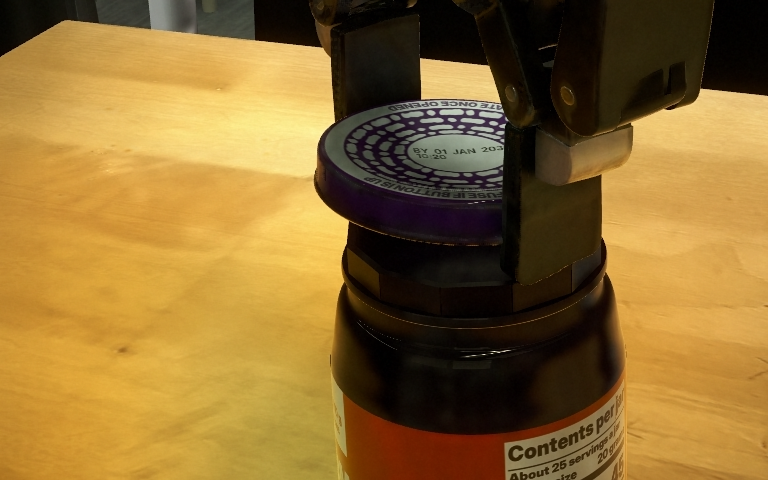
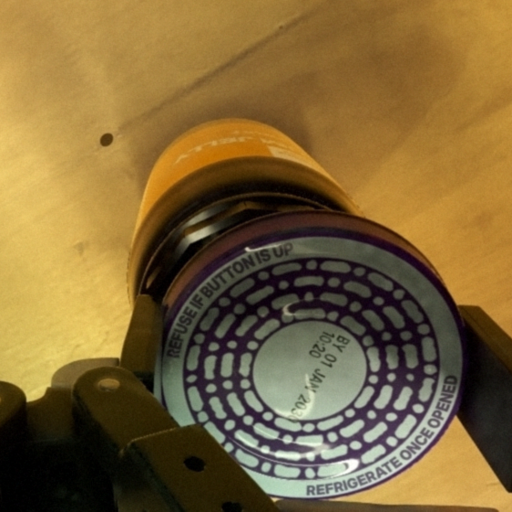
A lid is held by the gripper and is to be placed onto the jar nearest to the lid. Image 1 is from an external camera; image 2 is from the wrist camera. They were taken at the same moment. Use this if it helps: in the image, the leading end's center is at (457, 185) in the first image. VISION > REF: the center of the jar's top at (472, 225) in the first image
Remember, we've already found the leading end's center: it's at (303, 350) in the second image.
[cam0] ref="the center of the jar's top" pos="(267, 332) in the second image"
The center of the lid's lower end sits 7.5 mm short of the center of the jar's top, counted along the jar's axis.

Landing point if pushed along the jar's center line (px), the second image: (298, 336)
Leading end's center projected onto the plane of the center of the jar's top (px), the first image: (458, 213)
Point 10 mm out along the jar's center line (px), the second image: (273, 351)
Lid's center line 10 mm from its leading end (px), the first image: (459, 145)

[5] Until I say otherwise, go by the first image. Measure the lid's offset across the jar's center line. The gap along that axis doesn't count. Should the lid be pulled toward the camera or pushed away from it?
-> pulled
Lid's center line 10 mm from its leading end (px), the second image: (311, 376)

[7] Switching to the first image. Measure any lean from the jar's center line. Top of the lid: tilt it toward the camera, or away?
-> Toward

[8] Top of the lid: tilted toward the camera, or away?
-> Away
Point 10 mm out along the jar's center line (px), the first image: (470, 186)

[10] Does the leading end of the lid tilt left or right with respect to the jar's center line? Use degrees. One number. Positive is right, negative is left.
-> -5.1

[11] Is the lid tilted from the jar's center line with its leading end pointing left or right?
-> Left
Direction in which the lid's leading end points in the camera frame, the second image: [0.03, -0.30, 0.95]
